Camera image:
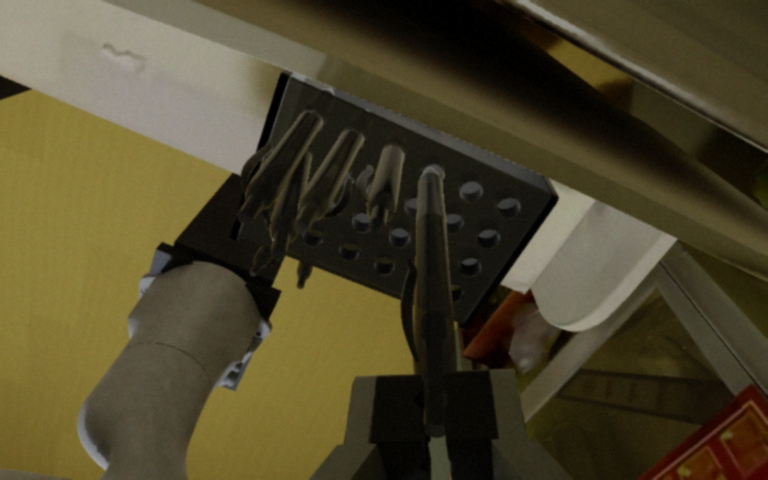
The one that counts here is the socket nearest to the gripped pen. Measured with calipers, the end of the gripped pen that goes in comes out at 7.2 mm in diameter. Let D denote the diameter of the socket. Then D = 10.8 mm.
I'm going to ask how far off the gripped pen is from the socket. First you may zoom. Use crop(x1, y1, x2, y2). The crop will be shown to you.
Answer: crop(370, 130, 470, 230)
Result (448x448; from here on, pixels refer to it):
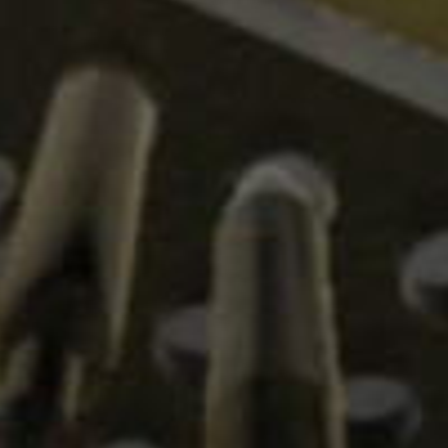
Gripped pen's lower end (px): [268, 180]
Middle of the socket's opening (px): [282, 203]
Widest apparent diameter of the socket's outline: 105 px
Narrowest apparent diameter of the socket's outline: 95 px
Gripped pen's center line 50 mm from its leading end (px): [274, 403]
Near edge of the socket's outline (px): [278, 154]
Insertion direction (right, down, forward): [0.06, -0.50, 0.86]
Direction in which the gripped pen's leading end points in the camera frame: [0.07, -0.49, 0.87]
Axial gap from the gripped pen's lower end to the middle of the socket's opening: 8.3 mm
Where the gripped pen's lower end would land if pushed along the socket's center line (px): [266, 150]
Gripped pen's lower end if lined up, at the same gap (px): [284, 234]
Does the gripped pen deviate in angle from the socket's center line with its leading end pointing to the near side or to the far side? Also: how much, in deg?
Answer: Far side, 1 degree
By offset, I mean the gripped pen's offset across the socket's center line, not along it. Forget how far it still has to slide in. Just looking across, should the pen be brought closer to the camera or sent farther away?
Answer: farther away
